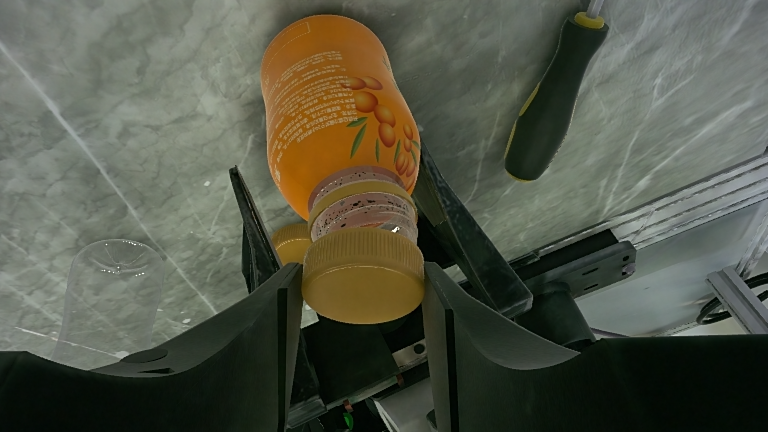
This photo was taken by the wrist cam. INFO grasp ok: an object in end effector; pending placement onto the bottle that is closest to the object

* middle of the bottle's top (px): (370,251)
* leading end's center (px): (364,264)
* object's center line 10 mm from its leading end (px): (363,289)
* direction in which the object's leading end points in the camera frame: [-0.02, -0.76, 0.65]
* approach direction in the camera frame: [-0.22, -0.76, 0.61]
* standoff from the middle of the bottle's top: 5.5 mm
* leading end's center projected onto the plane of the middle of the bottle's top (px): (360,251)
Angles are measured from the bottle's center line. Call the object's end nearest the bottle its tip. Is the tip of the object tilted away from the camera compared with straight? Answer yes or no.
yes
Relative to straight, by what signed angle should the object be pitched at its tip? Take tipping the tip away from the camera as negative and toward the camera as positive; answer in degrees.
+3°
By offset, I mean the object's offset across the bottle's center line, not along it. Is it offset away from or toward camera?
Toward
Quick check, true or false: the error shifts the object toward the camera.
True
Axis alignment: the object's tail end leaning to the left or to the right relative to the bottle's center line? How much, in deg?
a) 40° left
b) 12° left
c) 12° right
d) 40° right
b
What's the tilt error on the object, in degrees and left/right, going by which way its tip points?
12° right
